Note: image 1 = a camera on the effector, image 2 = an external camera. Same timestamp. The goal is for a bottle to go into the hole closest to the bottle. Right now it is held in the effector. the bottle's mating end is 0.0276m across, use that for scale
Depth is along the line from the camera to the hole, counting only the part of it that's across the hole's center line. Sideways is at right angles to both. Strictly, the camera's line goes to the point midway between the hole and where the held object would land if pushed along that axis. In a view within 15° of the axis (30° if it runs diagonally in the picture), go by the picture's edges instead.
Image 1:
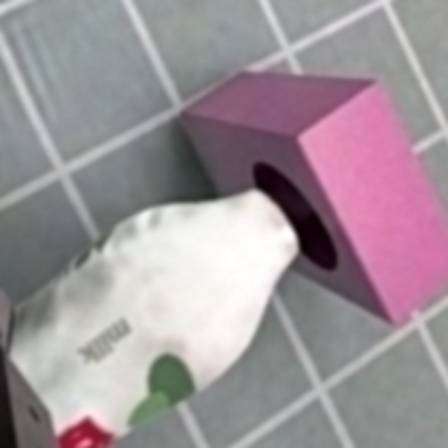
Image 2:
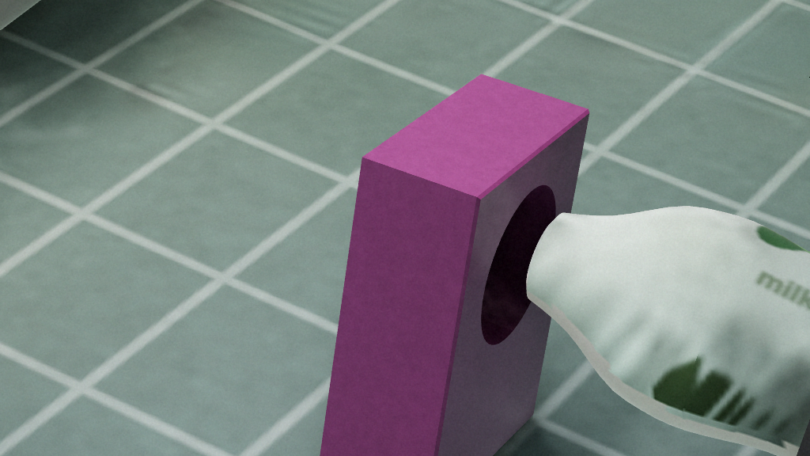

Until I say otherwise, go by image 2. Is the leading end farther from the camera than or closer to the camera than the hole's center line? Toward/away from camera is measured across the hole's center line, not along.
closer

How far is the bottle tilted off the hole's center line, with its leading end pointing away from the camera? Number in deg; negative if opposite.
-3

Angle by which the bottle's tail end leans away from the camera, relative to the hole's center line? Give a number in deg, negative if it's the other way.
3

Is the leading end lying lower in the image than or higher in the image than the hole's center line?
higher
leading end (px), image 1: (277, 219)
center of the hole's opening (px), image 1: (293, 216)
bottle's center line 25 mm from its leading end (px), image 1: (187, 284)
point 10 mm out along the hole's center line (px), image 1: (260, 240)
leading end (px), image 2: (543, 254)
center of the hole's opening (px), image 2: (519, 265)
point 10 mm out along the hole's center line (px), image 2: (568, 282)
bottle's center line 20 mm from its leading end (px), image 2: (643, 295)
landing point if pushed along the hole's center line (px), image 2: (513, 244)
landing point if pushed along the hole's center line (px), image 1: (297, 204)
